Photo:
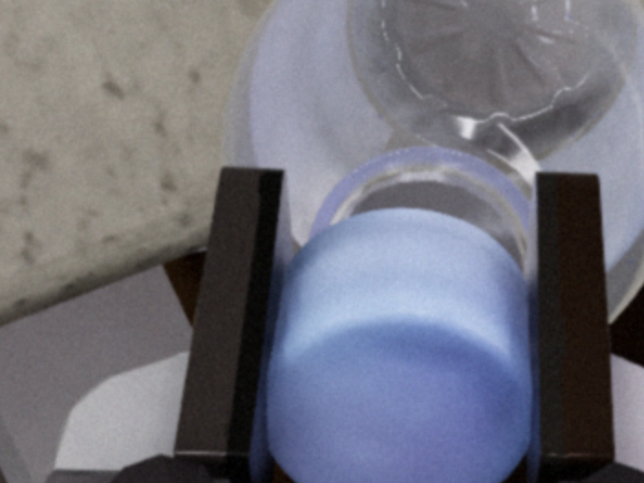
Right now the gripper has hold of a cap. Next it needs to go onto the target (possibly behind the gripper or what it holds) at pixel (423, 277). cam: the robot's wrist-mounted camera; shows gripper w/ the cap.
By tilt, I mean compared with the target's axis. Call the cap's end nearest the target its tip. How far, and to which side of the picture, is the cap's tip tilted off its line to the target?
7° to the left

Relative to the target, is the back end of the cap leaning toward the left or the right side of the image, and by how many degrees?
Toward the right side, 7 degrees

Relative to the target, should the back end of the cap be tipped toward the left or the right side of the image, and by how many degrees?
Toward the left side, 7 degrees

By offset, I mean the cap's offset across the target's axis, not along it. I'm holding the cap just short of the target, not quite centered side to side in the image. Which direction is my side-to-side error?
Leftward.

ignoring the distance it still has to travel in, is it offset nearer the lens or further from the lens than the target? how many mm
further from the lens, 2.7 mm

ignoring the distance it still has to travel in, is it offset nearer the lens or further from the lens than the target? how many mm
further from the lens, 2.7 mm

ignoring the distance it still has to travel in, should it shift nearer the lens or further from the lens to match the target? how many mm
nearer the lens, 2.7 mm

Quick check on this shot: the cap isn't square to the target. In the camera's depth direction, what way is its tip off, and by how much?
Toward the camera, 17°

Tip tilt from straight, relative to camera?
17° toward the camera.
